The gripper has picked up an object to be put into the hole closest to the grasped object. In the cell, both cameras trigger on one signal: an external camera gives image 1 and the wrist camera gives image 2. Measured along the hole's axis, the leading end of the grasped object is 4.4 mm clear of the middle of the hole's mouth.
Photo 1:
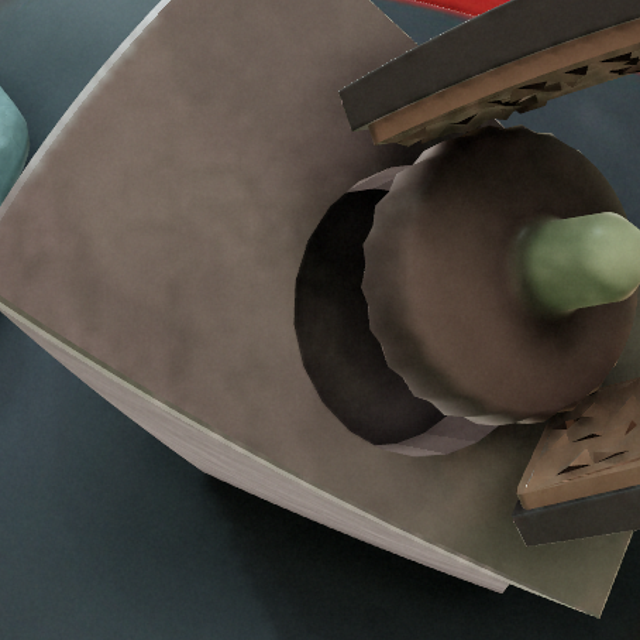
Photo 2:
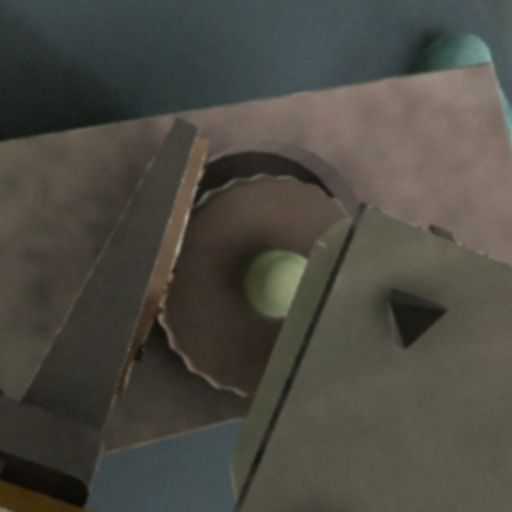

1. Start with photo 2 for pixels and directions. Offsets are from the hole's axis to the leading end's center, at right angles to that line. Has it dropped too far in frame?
Yes

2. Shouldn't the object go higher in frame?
Yes

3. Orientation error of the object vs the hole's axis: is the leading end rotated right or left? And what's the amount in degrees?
0 degrees

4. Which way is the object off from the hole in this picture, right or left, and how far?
Left, 1.6 mm

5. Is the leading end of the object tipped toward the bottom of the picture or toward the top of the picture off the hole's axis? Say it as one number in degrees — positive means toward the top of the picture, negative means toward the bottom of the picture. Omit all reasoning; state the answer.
1

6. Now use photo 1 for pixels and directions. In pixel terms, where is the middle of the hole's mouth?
[432, 308]

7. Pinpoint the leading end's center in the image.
[489, 278]

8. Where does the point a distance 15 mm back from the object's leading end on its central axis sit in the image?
[567, 264]

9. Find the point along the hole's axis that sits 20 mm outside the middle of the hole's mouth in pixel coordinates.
[528, 296]

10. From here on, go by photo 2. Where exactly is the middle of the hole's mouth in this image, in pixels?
[267, 245]

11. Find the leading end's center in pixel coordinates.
[261, 282]

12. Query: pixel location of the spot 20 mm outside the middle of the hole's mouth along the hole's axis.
[289, 240]

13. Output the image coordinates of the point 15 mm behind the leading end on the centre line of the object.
[278, 283]

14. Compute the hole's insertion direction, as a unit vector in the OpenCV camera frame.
[-0.27, 0.24, 0.93]

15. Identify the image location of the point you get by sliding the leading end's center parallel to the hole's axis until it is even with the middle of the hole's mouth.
[257, 282]

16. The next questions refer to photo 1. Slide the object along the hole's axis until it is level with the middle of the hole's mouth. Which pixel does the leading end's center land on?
[470, 282]

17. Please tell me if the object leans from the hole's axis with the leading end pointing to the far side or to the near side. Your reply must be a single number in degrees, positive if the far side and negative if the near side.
0
